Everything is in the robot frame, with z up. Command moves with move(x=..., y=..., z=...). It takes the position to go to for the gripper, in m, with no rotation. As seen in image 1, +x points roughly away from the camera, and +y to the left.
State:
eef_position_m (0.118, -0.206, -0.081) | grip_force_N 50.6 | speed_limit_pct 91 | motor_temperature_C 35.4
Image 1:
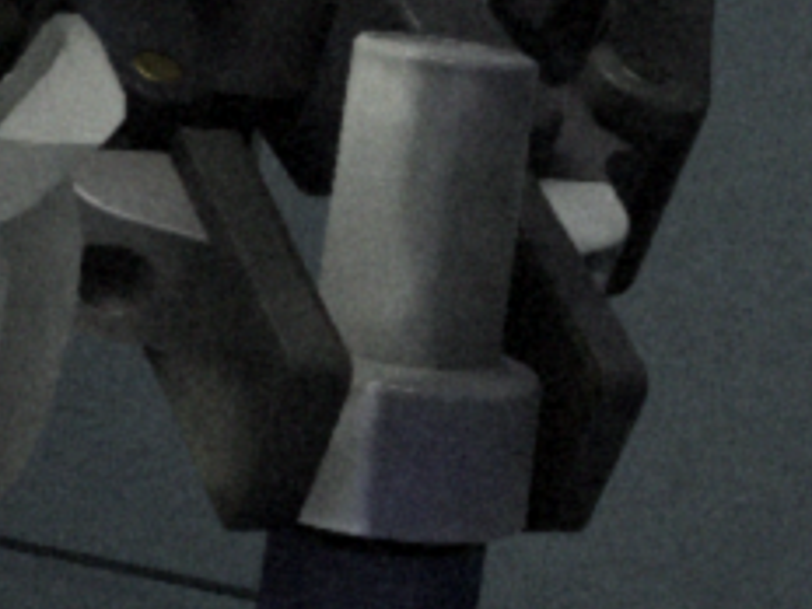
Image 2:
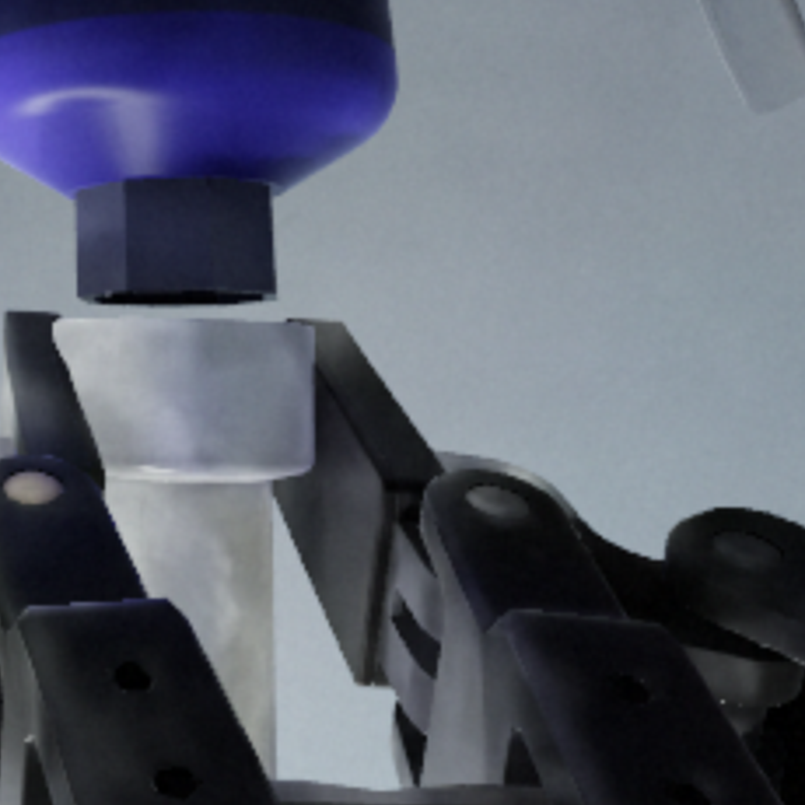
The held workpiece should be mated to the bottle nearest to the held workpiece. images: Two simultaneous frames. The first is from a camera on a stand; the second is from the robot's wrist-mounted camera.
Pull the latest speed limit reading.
91%
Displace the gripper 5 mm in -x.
move(x=0.113, y=-0.206, z=-0.081)
